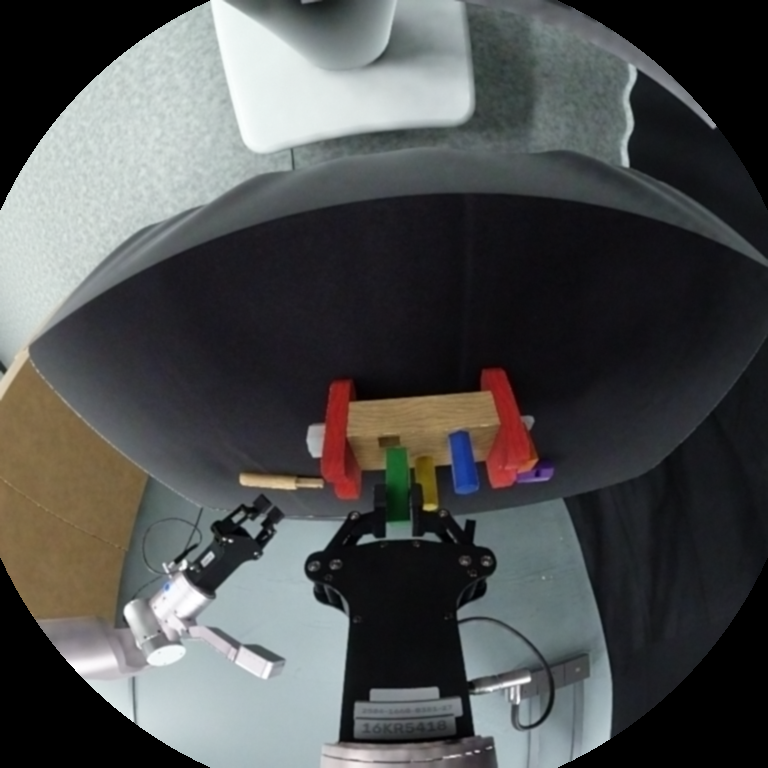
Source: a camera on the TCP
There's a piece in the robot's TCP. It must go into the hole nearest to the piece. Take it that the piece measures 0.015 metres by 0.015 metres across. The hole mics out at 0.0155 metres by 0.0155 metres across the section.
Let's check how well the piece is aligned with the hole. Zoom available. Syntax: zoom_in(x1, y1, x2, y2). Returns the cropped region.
zoom_in(330, 400, 440, 510)
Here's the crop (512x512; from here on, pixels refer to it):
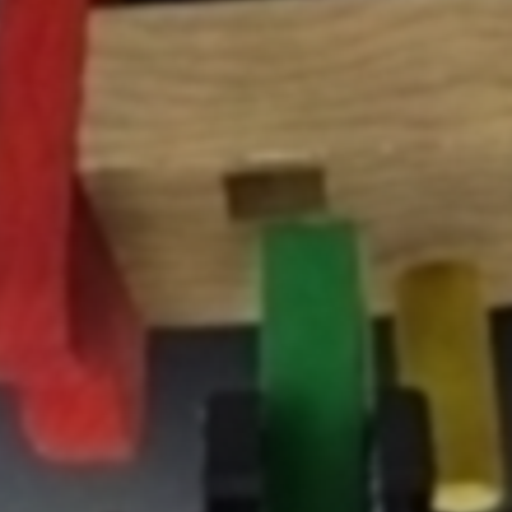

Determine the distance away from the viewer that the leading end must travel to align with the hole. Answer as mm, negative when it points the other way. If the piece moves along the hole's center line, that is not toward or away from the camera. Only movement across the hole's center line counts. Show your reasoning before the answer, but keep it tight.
Leading end at [314, 241], hole at [276, 197]
Gap along the axis ≈ 4.3 mm
Pushed straight in, it lands at [313, 217]
Its miss has a component of 21.0 px away from the viewer
Scale that way ≈ 3.12 px/mm
Offset = 21.0 / 3.12 = 6.7 mm
Answer: -6.7

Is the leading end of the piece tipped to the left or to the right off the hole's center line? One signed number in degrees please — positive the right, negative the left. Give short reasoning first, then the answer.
Leading end at [314, 241]
30 mm back along its center line: [320, 421]
If it were straight, that would be at [319, 420]
The difference has a component of 0.2 px to the right
At about 6.89 px/mm, that's 0.2 / 6.89 = 0.0 mm
Its back end leans asin(0.0 / 30) = 0° that way
Answer: 0

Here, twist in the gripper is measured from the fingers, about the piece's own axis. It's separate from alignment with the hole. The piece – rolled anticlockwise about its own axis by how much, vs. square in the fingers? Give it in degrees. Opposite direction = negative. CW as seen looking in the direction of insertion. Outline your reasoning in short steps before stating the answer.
Across its leading end, its midline runs from [266, 246] to [361, 236]
Square in the fingers, that would run from [266, 242] to [362, 240]
So it's rolled about 9° anticlockwise
Answer: +9
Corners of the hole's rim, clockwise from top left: [219, 175], [323, 168], [330, 218], [232, 224]
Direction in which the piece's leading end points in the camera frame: [-0.01, -0.76, 0.65]
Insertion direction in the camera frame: [0.00, -0.75, 0.66]
